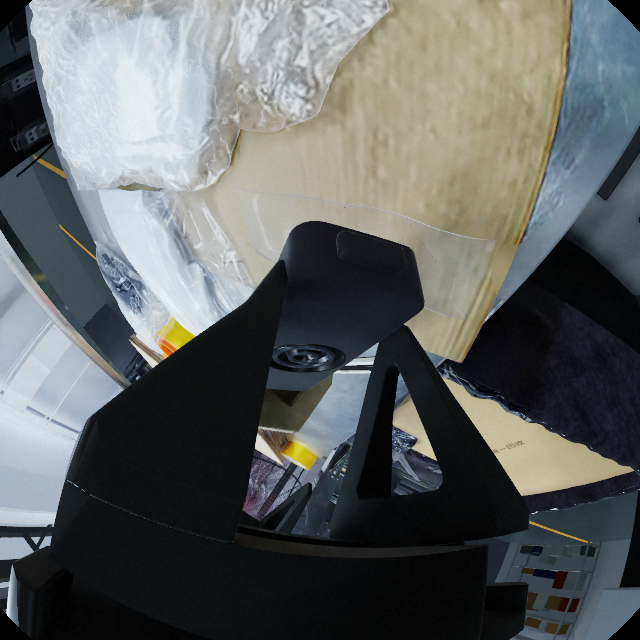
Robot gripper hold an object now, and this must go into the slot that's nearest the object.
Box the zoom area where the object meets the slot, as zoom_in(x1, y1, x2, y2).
zoom_in(140, 160, 420, 440)
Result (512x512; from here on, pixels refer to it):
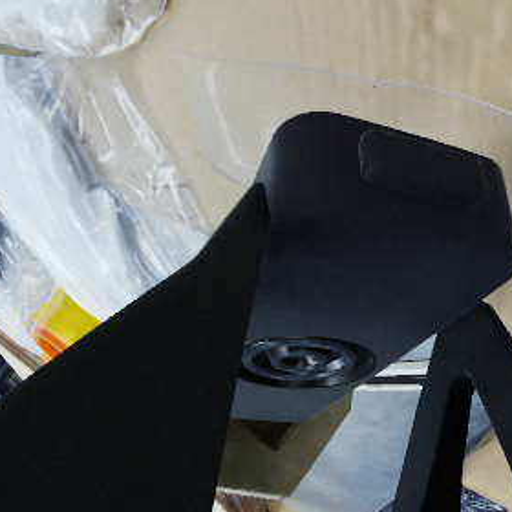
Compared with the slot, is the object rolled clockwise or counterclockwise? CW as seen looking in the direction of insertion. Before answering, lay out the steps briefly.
Across its leading end, its midline runs from x=192, y=386 to x=295, y=397
Matched to the slot, that would run from x=204, y=358 to x=285, y=425
So it's rolled about 35° counterclockwise
So: counterclockwise
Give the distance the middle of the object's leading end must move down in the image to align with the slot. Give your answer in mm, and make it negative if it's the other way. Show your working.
Leading end at x=244, y=392, slot at x=244, y=390
Gap along the axis ≈ 7.1 mm
Pushed straight in, it lands at x=240, y=396
Its miss has a component of 7.0 px down in the image
Scale that way ≈ 2.64 px/mm
Offset = 7.0 / 2.64 = 2.7 mm
So: -2.7
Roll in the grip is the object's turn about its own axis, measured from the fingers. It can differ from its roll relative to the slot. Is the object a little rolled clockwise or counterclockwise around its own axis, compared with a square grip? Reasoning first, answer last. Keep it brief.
Across its leading end, its midline runs from x=192, y=386 to x=295, y=397
Square in the fingers, that would run from x=194, y=373 to x=293, y=409
So it's rolled about 14° counterclockwise
So: counterclockwise
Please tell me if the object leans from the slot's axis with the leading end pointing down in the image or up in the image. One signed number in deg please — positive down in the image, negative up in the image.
1
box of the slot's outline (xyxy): [176, 327, 311, 453]
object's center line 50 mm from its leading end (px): x=285, y=346
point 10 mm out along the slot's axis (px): x=251, y=383
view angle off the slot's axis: 19°
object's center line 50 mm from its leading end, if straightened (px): x=285, y=350
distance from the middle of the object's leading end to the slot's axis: 3.1 mm
